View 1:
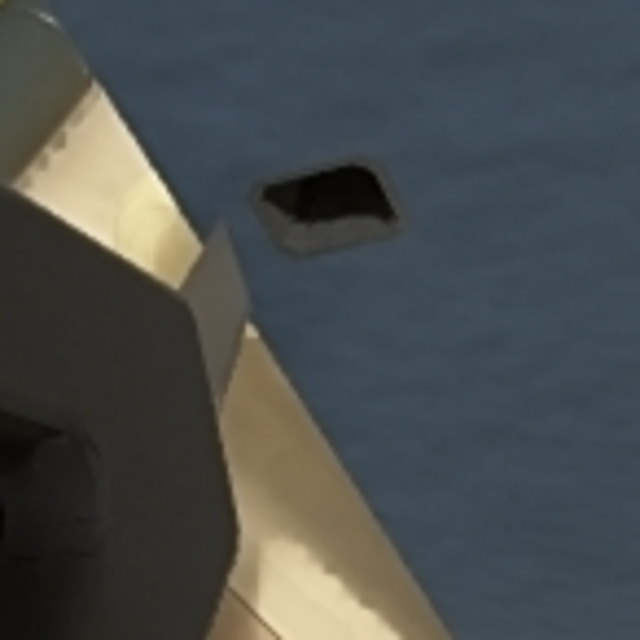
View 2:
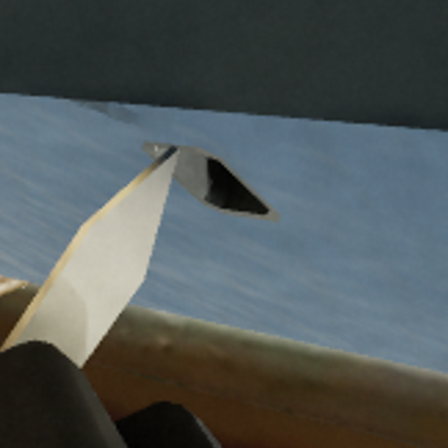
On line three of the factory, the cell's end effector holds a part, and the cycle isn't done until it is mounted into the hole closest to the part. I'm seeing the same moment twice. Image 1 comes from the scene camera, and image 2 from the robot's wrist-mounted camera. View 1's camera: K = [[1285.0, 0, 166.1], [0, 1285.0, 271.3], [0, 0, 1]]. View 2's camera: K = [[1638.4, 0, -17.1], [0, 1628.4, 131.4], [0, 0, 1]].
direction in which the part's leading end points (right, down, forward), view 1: [0.23, -0.76, 0.60]
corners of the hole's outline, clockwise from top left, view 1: (252, 189), (367, 159), (403, 229), (291, 255)
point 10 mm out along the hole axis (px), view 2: (148, 311)
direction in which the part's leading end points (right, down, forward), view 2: [0.55, -0.80, 0.25]
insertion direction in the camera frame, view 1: [0.22, -0.69, 0.69]
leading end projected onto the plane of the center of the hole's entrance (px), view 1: (230, 207)
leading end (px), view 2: (176, 147)
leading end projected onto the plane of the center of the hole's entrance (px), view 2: (182, 135)
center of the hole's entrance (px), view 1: (327, 209)

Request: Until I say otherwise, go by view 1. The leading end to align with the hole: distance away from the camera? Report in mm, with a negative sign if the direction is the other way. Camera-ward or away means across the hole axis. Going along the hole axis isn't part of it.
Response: -1.9

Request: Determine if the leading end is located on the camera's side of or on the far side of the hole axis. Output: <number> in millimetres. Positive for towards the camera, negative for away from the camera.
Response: -1.9
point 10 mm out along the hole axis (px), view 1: (304, 319)

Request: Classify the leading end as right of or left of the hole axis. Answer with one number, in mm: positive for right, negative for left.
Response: -6.2
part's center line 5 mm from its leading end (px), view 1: (211, 275)

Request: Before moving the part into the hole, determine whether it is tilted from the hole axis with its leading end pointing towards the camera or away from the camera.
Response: towards

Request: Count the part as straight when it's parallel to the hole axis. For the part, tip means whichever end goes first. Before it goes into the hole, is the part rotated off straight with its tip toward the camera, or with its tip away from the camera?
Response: It's rotated with its tip toward the camera.
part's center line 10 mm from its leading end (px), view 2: (92, 275)
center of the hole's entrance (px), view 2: (211, 181)
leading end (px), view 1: (227, 217)
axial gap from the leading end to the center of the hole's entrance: 0.9 mm
